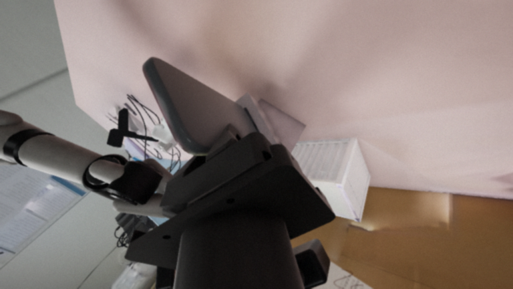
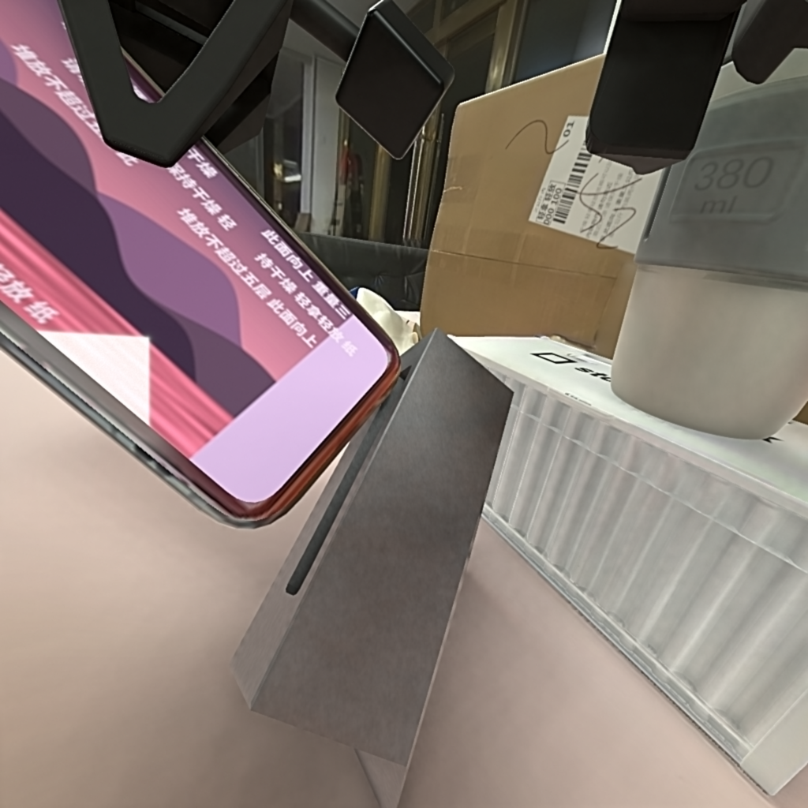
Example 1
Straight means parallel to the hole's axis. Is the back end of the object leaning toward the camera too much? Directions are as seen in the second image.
No
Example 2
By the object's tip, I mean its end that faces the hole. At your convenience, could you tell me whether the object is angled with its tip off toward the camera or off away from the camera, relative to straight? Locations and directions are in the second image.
Toward
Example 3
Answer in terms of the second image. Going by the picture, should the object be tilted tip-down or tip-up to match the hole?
tip-up
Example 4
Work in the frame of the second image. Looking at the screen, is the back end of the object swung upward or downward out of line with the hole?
upward
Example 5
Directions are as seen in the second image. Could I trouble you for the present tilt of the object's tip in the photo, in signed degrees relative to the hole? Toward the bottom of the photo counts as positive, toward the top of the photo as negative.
+10°
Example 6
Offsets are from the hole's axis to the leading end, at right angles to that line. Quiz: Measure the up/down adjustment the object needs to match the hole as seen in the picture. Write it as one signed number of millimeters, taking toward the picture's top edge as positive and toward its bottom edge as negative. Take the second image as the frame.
-2.7 mm
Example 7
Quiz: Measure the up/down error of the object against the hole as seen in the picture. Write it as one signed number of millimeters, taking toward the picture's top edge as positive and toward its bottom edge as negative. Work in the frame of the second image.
+2.7 mm
